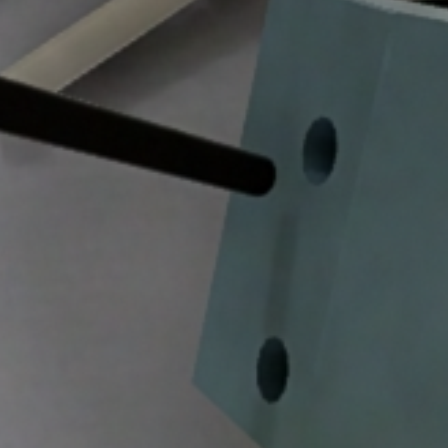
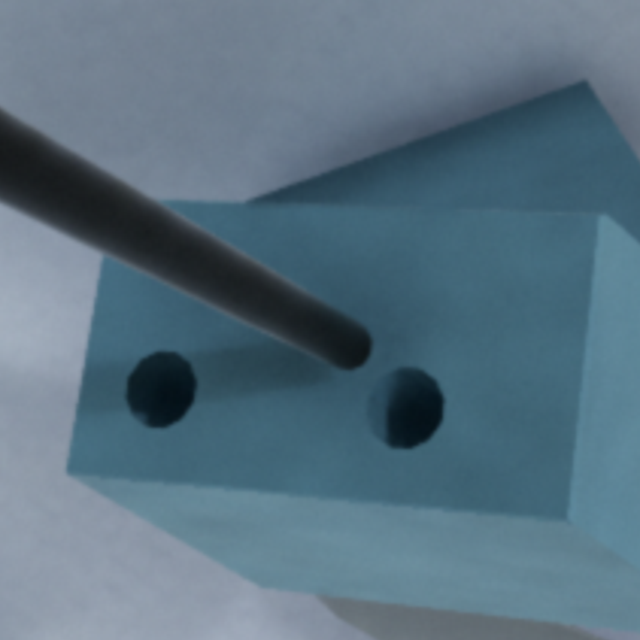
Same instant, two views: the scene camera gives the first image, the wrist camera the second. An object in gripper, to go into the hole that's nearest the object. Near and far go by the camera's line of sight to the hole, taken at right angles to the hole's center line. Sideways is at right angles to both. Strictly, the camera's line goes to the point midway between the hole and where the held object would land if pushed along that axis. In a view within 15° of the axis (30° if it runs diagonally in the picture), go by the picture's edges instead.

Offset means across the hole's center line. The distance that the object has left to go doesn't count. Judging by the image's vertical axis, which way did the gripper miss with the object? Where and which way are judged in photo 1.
Down

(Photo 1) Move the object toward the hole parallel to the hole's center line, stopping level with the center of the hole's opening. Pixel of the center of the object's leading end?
[292, 181]

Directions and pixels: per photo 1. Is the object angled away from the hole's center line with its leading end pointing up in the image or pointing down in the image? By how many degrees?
down, 7 deg

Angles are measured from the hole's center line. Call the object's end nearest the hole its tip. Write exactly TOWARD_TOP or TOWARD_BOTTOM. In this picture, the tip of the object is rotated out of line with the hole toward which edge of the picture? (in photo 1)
TOWARD_BOTTOM

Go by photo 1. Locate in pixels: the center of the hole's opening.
[319, 151]

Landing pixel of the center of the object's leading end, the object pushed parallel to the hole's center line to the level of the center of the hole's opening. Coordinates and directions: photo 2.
[365, 357]

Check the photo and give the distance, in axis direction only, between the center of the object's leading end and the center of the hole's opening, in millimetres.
3.1 mm

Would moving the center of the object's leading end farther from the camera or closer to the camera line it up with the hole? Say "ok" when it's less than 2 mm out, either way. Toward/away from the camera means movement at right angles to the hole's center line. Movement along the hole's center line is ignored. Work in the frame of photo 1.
closer

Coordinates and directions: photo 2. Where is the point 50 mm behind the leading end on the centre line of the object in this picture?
[146, 235]

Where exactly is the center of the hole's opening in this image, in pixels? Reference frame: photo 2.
[405, 407]

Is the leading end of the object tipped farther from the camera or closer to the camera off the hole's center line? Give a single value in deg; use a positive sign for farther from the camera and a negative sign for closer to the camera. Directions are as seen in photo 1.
+9

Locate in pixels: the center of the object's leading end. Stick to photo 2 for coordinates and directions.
[350, 346]

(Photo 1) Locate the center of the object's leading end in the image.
[267, 178]

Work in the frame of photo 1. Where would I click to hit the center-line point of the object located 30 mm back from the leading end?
[16, 109]

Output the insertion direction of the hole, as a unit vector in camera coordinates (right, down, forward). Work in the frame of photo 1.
[0.85, 0.07, 0.53]
